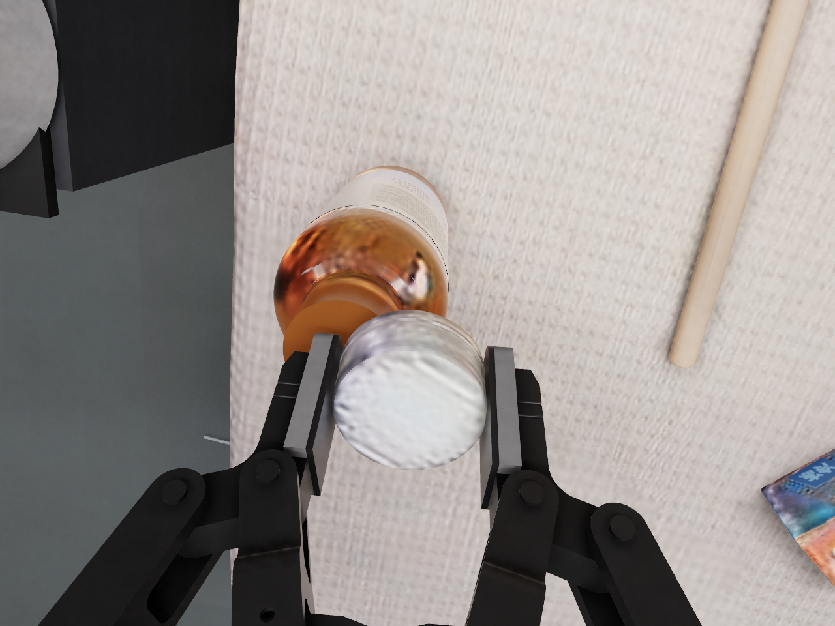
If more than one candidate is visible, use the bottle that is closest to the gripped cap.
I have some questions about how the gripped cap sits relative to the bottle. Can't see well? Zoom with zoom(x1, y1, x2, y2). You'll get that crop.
zoom(170, 156, 640, 626)
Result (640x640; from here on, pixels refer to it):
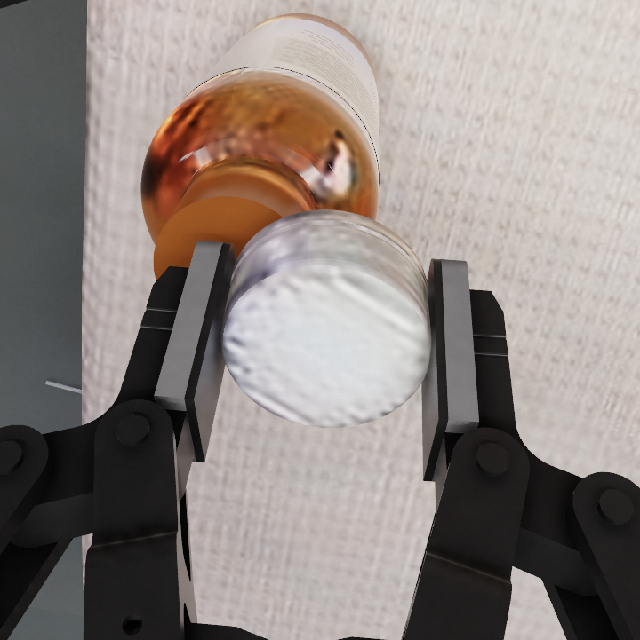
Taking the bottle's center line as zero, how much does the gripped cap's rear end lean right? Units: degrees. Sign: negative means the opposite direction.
3
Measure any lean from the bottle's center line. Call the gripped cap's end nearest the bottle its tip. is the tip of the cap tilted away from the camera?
no
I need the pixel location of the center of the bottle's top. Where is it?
(231, 270)
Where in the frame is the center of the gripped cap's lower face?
(329, 294)
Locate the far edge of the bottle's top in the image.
(213, 336)
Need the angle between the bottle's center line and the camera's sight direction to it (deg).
29°
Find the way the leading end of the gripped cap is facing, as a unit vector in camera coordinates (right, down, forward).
[0.06, -0.49, 0.87]
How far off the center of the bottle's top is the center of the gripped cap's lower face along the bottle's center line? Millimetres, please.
5.1 mm
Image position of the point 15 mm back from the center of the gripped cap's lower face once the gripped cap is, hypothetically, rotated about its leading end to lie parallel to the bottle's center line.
(322, 332)
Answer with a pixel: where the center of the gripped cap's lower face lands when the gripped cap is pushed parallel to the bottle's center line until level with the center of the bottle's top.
(331, 283)
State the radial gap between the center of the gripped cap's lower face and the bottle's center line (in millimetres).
21.4 mm
